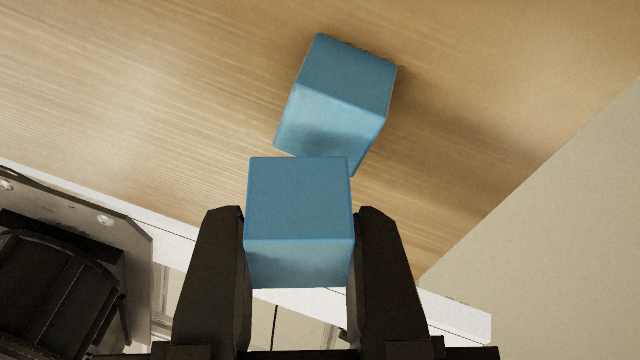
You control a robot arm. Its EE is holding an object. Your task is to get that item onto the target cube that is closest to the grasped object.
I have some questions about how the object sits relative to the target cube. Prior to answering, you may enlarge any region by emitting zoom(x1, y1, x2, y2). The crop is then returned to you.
zoom(190, 40, 450, 300)
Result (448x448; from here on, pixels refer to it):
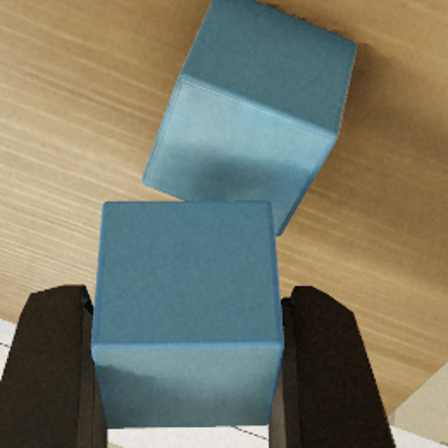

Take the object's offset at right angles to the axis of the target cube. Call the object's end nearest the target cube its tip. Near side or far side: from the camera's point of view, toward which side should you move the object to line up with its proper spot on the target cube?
Near side

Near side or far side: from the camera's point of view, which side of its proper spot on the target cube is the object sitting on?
Far side

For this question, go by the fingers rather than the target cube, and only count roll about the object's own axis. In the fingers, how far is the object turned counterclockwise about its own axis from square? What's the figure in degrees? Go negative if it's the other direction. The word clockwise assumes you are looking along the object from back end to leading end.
0

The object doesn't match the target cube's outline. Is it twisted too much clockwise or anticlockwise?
anticlockwise

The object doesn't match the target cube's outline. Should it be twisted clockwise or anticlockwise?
clockwise

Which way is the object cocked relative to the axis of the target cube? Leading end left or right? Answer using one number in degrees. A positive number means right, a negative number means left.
-15

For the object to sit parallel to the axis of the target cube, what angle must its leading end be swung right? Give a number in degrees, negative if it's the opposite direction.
15

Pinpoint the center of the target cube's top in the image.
(232, 164)

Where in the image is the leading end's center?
(188, 249)

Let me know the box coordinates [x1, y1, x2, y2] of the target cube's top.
[138, 72, 340, 241]

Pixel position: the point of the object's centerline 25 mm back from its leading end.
(188, 371)

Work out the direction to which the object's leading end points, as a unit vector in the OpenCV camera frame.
[-0.03, -0.79, 0.62]

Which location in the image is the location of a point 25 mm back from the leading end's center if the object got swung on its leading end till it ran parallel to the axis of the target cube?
(149, 364)

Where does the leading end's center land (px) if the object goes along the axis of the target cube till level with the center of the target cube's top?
(206, 194)

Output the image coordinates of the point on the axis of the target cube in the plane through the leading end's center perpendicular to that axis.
(214, 220)
